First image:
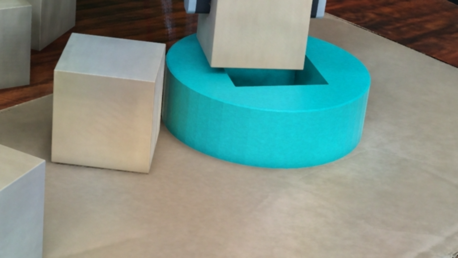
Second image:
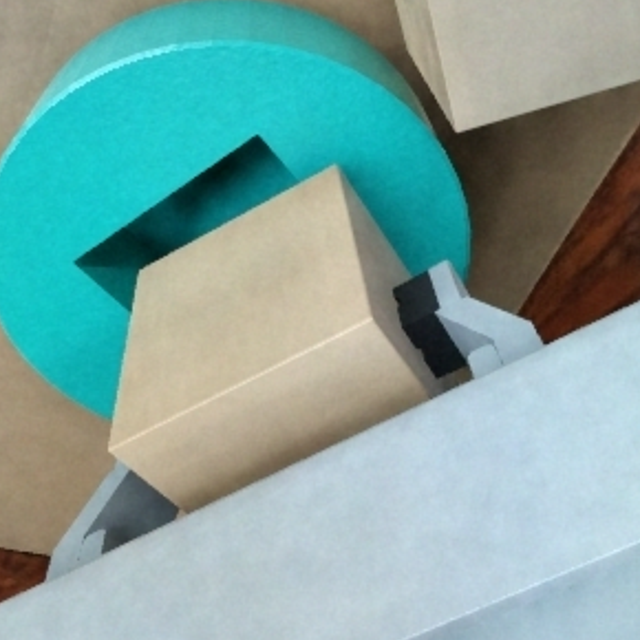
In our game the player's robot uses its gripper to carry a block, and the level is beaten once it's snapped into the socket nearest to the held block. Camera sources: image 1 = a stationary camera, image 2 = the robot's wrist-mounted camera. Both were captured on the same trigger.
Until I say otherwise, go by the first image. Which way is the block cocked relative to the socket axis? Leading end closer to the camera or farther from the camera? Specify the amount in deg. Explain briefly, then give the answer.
Leading end at (248, 53)
30 mm back along its center line: (253, 9)
If it were straight, that would be at (253, 10)
The difference has a component of 1.0 px farther from the camera
At about 0.55 px/mm, that's 1.0 / 0.55 = 1.8 mm
Its back end leans asin(1.8 / 30) = 3° that way, so its leading end points closer to the camera
=> closer, 3°

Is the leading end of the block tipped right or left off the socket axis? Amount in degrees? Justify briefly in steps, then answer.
Leading end at (248, 53)
30 mm back along its center line: (253, 9)
If it were straight, that would be at (253, 10)
The difference has a component of 0.3 px left
At about 1.55 px/mm, that's 0.3 / 1.55 = 0.2 mm
Its back end leans asin(0.2 / 30) = 0° that way
=> 0°

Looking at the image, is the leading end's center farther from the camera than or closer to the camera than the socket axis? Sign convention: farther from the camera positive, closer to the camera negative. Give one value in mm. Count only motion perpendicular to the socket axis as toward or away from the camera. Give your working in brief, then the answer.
The first image: leading end at (248, 53), socket at (268, 65)
The second image: leading end at (293, 289), socket at (236, 274)
Let g be the gap along the axis, d the offset away from the first image's camera, and s the offset to the right in the first image
s ≈ -14.0 mm
In the first image it looks 6.6 mm out along the axis: 0.92 g + 0.4 d = 6.6
In the second image it looks 3.9 mm out along the axis: 0.58 g + 0.76 d + 0.29 s = 3.9
Solving: g = 3.9 mm, d = 7.5 mm
=> +7.5

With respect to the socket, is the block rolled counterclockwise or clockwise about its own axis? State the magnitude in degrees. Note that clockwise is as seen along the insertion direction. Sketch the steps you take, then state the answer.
Across its leading end, its midline runs from (203, 51) to (293, 54)
Matched to the socket, that would run from (204, 53) to (291, 52)
So it's rolled about 5° clockwise
=> clockwise, 5°

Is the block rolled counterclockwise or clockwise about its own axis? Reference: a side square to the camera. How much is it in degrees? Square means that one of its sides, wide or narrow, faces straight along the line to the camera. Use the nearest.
counterclockwise, 13°

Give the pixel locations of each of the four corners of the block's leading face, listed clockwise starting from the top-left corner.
(196, 36), (283, 39), (303, 70), (210, 67)

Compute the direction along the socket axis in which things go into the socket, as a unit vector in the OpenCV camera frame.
[-0.10, 0.89, 0.45]

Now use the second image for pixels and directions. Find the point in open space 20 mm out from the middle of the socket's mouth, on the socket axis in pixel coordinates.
(234, 319)

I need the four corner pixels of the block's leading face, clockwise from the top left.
(138, 270), (336, 162), (432, 306), (257, 394)

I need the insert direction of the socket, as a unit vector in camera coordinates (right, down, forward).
[-0.12, -0.49, 0.86]

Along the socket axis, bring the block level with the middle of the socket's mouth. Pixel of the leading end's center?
(292, 281)

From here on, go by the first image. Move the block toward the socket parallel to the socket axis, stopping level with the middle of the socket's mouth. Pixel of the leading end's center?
(247, 58)

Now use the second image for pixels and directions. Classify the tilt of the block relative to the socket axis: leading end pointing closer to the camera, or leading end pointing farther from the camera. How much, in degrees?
closer, 3°

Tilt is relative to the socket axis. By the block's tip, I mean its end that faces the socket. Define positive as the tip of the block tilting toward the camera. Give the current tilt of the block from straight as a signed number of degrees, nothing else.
3
